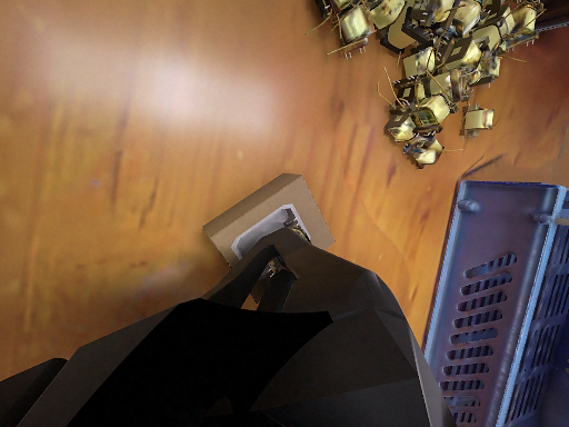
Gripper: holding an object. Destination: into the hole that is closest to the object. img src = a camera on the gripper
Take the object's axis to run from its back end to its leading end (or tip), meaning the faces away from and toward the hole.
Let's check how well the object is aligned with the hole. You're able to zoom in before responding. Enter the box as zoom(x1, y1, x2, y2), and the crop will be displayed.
zoom(190, 180, 340, 330)
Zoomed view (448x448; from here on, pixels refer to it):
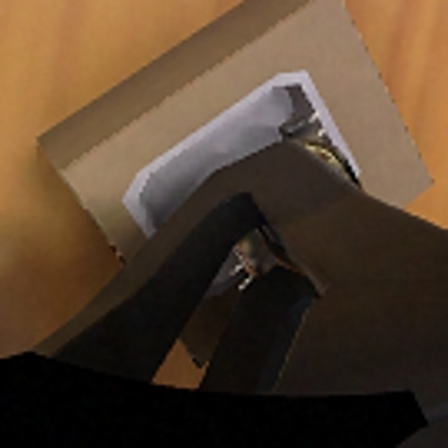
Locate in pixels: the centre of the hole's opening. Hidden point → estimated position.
(248, 185)
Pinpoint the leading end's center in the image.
(274, 196)
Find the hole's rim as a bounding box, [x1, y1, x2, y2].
[129, 73, 354, 297]
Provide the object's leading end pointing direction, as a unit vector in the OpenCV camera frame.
[-0.54, -0.07, 0.84]
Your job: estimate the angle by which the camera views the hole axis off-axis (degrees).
28
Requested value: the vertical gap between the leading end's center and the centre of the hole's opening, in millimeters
4.9
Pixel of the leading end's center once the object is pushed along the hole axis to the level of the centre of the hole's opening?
(261, 187)
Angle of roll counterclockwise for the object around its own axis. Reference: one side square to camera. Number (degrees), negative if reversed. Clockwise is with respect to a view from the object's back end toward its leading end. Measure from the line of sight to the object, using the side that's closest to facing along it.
-35
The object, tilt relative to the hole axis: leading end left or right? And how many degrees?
8 degrees left
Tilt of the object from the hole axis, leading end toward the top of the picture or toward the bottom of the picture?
Down
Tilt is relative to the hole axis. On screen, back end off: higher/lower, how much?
Higher, 5°
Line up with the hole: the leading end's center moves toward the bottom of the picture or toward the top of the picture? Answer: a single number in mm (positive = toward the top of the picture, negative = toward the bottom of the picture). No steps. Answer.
0.7
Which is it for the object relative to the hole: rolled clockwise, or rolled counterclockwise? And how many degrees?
1 degree counterclockwise
